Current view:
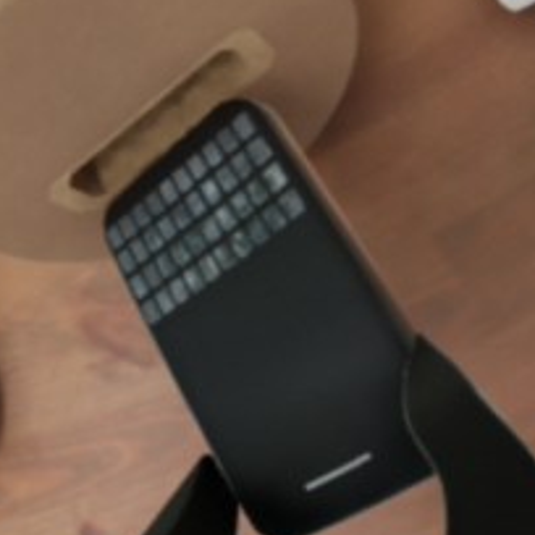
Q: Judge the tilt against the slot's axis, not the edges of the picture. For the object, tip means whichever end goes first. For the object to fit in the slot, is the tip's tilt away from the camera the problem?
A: No
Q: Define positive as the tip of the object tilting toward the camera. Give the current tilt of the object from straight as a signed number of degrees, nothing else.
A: 8.1
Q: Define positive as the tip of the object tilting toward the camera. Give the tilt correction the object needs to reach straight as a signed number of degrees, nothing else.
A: -8.1
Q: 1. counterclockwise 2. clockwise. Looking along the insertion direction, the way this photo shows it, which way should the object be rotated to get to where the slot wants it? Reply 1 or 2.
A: 2
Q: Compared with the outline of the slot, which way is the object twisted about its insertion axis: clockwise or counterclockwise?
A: It's twisted counterclockwise.
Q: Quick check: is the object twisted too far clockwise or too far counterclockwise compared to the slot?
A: counterclockwise
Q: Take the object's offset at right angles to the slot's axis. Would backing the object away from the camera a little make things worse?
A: Yes
